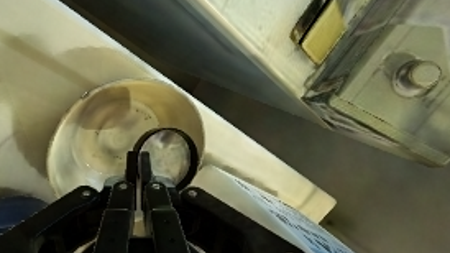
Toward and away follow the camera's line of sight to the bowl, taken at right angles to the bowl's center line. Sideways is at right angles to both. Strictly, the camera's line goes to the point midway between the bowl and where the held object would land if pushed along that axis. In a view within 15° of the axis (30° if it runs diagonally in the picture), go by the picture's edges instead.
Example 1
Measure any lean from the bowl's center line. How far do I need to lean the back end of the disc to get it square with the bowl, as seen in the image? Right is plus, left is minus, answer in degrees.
-10.3°
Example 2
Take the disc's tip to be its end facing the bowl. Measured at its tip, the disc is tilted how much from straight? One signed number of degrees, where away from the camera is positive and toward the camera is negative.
+16.4°
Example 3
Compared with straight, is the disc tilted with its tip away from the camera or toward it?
It's tilted with its tip away from the camera.
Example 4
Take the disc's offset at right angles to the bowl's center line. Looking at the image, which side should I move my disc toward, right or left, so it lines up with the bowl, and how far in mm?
Left, 18.9 mm
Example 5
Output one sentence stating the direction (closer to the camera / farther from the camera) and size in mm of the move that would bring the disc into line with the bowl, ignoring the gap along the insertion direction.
Move it 3.7 mm farther from the camera.
